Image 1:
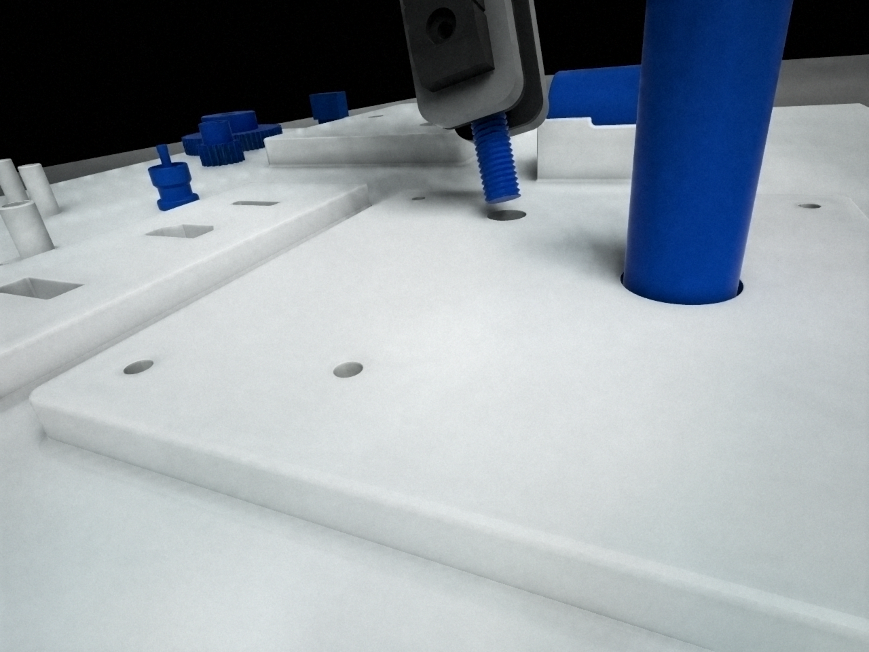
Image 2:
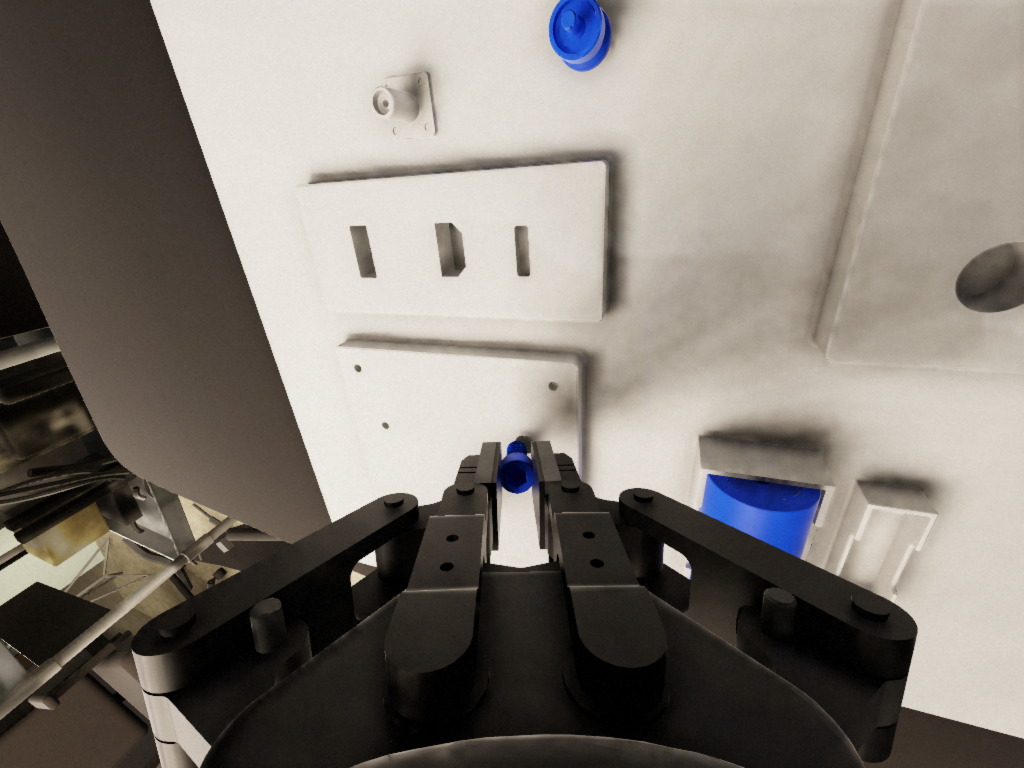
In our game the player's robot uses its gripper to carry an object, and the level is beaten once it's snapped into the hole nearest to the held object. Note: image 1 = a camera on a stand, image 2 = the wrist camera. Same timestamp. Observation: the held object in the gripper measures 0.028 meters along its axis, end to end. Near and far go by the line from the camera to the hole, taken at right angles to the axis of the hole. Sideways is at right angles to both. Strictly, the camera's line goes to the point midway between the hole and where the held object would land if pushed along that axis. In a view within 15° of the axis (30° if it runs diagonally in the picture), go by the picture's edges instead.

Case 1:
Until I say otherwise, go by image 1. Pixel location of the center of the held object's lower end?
[503, 199]
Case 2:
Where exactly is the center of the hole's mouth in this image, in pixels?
[506, 214]
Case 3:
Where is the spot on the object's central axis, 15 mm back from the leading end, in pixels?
[490, 133]
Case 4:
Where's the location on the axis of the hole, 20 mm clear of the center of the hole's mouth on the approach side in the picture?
[504, 123]
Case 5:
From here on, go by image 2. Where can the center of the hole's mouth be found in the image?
[524, 444]
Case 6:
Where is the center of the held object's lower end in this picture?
[516, 449]
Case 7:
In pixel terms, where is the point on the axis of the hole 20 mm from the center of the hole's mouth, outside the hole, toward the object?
[509, 474]
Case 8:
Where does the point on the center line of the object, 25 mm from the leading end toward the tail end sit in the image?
[516, 473]
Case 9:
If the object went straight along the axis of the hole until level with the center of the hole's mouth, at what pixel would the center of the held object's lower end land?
[519, 444]
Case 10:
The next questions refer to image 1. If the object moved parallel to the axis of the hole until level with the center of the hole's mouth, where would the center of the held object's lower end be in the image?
[503, 217]
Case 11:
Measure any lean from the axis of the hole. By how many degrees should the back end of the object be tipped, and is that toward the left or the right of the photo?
9°, toward the right.
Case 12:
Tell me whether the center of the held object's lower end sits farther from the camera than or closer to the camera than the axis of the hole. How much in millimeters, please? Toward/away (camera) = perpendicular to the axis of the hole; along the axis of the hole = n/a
closer, 2.2 mm
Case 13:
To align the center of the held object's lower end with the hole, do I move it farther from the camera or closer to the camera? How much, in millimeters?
farther, 2.2 mm
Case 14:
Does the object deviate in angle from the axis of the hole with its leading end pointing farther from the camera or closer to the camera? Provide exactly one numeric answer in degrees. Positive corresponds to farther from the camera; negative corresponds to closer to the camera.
-23
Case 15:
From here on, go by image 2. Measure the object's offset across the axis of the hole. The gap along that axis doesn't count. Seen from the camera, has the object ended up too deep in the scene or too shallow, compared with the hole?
Too deep
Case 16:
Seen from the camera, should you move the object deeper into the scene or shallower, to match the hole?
Shallower
